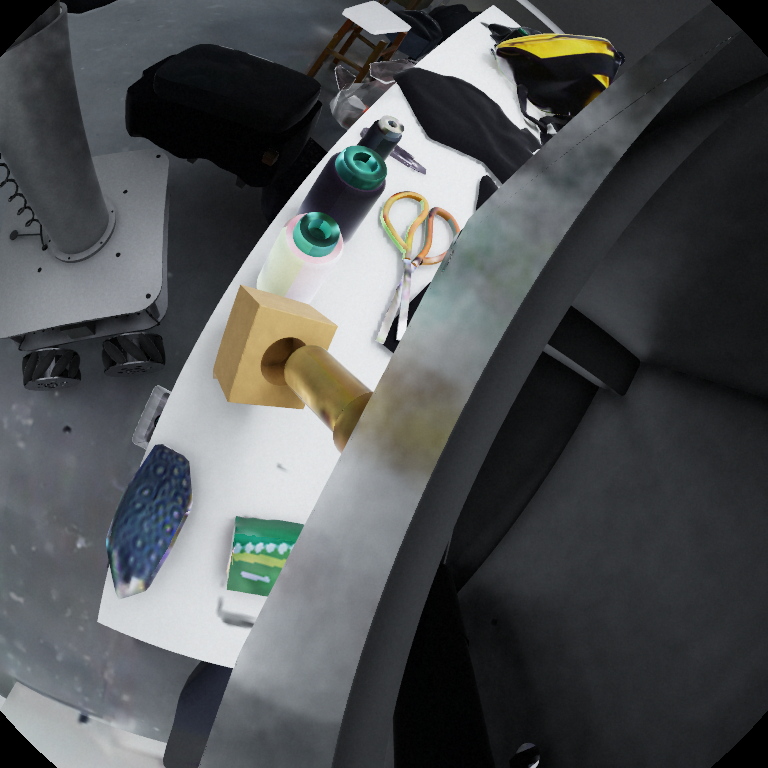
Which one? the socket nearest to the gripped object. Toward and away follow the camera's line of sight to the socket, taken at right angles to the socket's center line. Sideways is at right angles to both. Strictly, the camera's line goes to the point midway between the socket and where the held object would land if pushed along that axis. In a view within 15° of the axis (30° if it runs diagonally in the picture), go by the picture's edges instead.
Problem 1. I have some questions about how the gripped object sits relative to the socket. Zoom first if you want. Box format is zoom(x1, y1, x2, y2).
zoom(240, 320, 390, 470)
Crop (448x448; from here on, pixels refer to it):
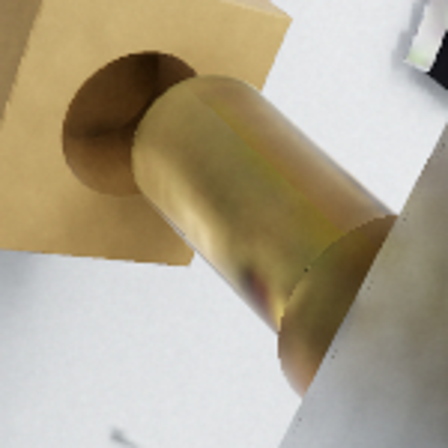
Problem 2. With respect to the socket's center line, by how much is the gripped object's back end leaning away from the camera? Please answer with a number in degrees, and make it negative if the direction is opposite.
-5
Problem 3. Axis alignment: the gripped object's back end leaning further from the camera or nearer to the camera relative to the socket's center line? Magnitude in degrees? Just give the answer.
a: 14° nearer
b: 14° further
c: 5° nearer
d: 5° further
c
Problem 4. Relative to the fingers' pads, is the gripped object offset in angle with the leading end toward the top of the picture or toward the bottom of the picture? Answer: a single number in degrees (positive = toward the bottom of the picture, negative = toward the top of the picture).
+1
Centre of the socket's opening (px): (136, 126)
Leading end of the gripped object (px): (200, 143)
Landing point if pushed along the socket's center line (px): (183, 125)
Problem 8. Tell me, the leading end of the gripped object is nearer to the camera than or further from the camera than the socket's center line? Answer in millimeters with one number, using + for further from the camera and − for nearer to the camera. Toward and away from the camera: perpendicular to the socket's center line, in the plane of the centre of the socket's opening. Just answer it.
+8
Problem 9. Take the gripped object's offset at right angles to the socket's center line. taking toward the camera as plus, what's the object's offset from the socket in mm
-8 mm
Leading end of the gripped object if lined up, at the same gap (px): (152, 144)
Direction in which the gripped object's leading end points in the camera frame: [-0.56, -0.42, 0.71]
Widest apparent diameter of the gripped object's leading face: 150 px
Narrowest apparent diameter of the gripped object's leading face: 125 px
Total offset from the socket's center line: 11 mm
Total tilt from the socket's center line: 5°
